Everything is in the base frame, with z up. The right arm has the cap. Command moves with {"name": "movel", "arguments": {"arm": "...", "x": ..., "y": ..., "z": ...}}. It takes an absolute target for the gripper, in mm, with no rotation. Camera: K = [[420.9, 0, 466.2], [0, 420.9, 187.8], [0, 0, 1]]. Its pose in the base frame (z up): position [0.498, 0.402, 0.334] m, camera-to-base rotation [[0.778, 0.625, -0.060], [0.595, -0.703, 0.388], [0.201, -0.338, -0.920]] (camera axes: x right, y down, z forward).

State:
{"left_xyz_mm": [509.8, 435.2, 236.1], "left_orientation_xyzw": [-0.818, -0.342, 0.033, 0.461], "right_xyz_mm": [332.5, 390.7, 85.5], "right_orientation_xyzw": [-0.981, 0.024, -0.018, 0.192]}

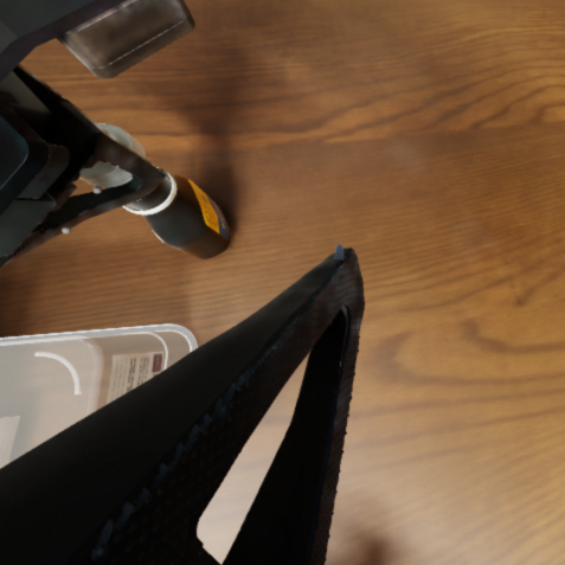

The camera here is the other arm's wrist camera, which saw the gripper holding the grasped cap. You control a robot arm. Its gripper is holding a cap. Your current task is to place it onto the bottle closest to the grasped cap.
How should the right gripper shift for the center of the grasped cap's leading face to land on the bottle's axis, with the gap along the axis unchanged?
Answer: {"name": "movel", "arguments": {"arm": "right", "x": 332.4, "y": 388.3, "z": 85.5}}

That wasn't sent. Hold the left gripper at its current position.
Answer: {"name": "movel", "arguments": {"arm": "left", "x": 509.8, "y": 435.2, "z": 236.1}}
